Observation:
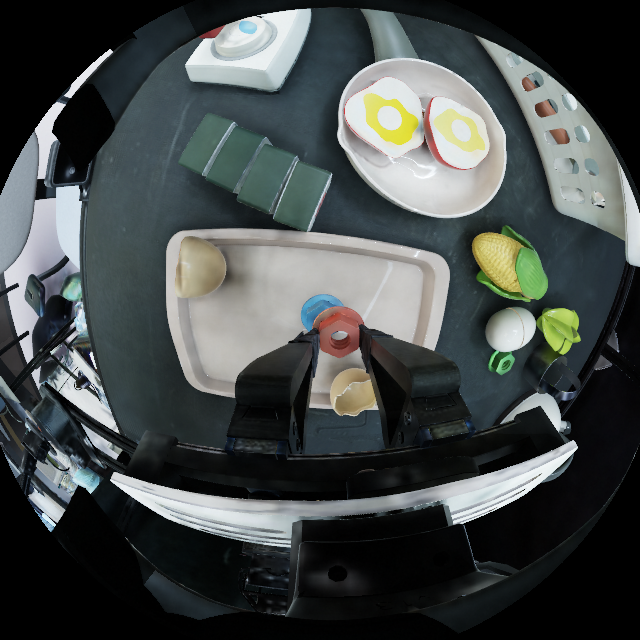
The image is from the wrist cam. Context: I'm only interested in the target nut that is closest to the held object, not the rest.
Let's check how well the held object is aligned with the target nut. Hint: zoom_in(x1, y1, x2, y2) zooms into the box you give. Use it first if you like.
zoom_in(280, 280, 380, 380)
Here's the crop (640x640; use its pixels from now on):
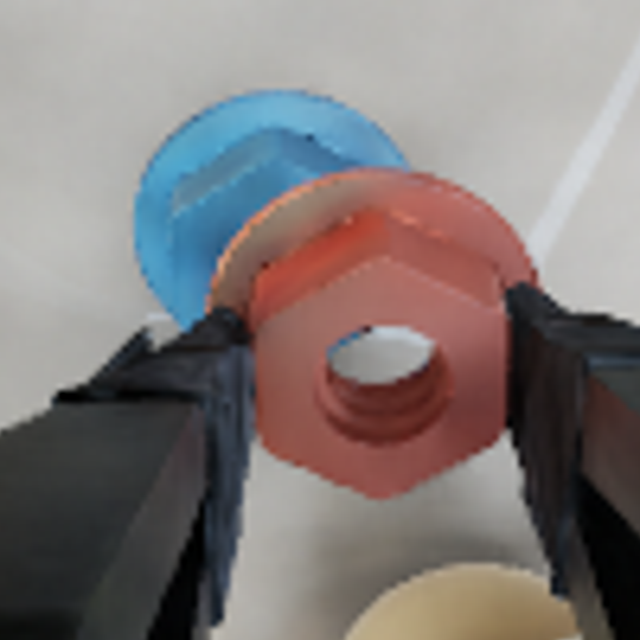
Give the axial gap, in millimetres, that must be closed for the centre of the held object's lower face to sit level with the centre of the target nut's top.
15 mm
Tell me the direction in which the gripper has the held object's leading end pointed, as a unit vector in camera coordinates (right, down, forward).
[0.02, -0.44, 0.90]
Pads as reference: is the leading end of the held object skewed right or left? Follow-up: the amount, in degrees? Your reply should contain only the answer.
0 deg
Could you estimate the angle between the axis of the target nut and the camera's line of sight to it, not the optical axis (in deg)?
25
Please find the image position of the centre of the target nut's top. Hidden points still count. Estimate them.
(279, 272)
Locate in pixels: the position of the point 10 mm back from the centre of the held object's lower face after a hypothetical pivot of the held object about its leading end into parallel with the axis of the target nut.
(381, 367)
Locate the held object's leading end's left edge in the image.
(206, 333)
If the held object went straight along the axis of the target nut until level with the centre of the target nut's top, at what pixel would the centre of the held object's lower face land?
(365, 259)
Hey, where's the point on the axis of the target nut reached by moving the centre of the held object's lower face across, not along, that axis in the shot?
(280, 334)
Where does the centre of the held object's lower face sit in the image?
(374, 320)
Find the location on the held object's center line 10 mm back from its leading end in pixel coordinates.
(380, 370)
